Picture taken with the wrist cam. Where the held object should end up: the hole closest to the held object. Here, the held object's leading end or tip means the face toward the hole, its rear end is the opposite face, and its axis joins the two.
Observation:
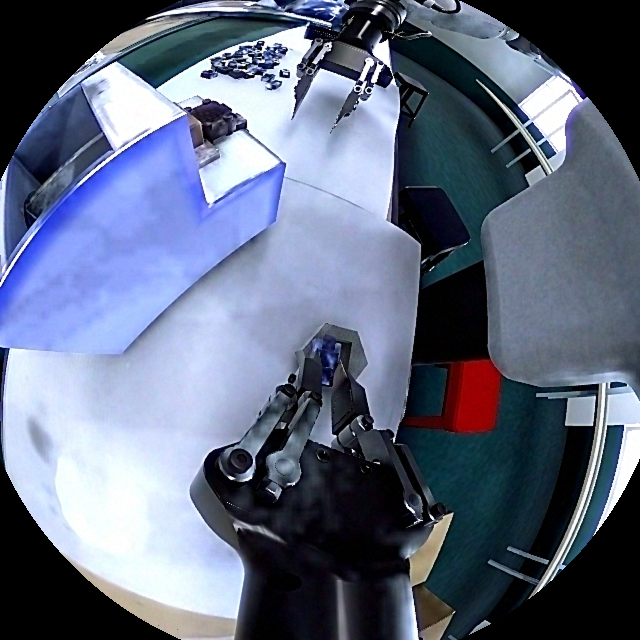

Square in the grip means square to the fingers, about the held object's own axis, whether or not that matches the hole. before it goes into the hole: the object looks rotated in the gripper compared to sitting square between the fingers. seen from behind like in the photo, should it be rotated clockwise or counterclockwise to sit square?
clockwise

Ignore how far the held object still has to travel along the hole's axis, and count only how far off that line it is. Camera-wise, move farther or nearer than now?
Farther

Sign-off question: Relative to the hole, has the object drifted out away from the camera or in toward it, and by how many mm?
In toward the camera, 12.4 mm

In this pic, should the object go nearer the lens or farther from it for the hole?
Farther
